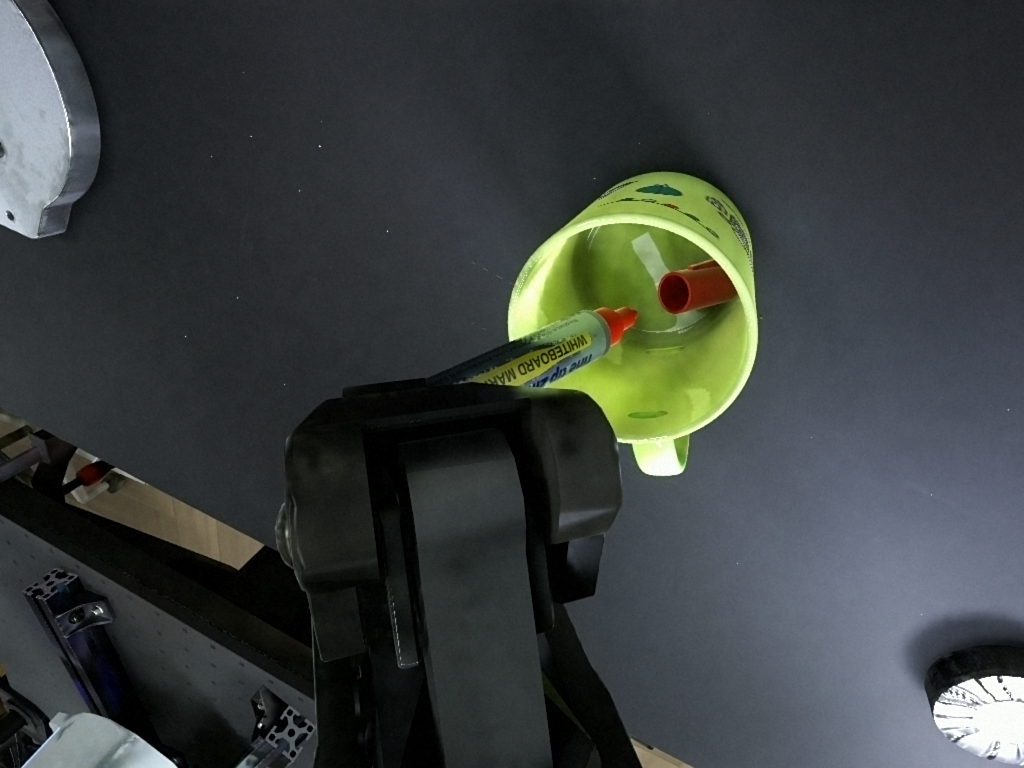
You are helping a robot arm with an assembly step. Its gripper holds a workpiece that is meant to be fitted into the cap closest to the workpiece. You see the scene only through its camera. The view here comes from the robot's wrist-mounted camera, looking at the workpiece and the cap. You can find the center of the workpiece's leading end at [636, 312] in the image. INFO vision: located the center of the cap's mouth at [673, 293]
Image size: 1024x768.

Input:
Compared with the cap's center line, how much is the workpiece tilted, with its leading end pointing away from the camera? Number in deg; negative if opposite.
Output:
6

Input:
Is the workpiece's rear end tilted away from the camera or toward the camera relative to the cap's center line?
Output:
Toward

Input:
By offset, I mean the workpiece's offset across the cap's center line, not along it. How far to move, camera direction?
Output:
7.3 mm away from the camera.

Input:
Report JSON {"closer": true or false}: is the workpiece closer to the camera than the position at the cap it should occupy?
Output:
{"closer": true}

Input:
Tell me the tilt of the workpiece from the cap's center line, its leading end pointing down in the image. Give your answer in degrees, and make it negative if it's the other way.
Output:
-9

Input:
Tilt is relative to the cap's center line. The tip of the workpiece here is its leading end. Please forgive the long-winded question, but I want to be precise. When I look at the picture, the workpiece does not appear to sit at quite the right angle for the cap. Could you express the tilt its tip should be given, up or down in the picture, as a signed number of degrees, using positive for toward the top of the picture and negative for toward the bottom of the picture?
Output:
-9°

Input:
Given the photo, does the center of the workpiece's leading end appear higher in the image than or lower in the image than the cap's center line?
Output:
Lower

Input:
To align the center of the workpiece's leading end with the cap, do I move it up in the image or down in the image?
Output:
Up

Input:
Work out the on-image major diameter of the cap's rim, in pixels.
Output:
36 px

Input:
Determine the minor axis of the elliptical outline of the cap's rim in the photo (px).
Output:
28 px

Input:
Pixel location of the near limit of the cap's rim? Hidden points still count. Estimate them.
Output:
[688, 290]

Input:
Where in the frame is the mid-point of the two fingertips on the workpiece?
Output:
[386, 423]

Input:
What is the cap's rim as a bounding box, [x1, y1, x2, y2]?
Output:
[659, 275, 688, 311]

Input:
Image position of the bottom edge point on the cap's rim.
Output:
[677, 311]

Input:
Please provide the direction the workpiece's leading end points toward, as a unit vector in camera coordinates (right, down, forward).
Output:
[0.72, -0.36, 0.59]

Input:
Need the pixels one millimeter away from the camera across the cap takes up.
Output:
1.9

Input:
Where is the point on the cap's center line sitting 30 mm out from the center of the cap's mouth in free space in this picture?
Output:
[622, 303]

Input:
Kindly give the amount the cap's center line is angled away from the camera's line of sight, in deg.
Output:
41°

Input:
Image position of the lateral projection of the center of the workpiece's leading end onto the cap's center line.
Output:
[621, 304]

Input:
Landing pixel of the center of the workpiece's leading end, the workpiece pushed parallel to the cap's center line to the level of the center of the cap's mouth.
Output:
[689, 300]
